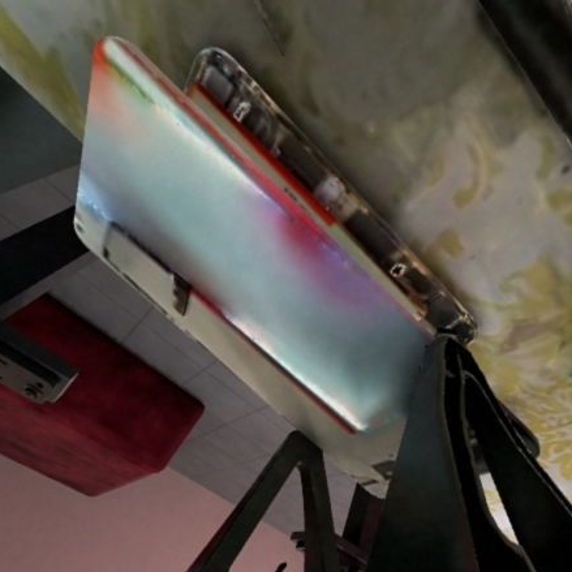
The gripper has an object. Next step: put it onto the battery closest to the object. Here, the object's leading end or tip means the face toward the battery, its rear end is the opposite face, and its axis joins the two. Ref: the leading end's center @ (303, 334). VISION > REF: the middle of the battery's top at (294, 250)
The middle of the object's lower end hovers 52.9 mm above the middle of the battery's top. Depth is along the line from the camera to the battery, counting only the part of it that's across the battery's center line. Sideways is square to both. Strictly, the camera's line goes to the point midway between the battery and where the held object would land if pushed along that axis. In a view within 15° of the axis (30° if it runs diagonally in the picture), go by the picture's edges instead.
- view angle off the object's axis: 43°
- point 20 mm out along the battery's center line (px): (276, 273)
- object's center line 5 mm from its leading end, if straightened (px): (297, 343)
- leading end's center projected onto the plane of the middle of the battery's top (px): (345, 259)
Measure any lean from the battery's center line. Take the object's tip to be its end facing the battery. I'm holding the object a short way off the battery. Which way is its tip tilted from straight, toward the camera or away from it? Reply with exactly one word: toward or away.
away
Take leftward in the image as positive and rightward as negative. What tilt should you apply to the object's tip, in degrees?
9°
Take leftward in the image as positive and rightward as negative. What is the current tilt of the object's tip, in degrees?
-9°
